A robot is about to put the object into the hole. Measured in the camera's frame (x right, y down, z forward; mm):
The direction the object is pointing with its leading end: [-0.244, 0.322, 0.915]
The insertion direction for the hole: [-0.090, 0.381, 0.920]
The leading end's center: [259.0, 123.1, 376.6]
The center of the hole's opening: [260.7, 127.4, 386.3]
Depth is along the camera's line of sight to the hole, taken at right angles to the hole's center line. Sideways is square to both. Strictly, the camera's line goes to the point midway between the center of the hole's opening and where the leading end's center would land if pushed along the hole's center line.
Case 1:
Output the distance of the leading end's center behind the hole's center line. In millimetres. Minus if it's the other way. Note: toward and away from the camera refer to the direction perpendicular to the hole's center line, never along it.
-2.7
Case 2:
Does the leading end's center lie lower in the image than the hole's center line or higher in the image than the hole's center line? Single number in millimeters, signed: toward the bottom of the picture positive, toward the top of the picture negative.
-0.6
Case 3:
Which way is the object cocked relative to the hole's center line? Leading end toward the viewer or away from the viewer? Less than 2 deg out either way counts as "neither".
toward
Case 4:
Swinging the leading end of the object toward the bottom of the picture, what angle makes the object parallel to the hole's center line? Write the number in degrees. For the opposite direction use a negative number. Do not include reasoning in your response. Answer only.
4
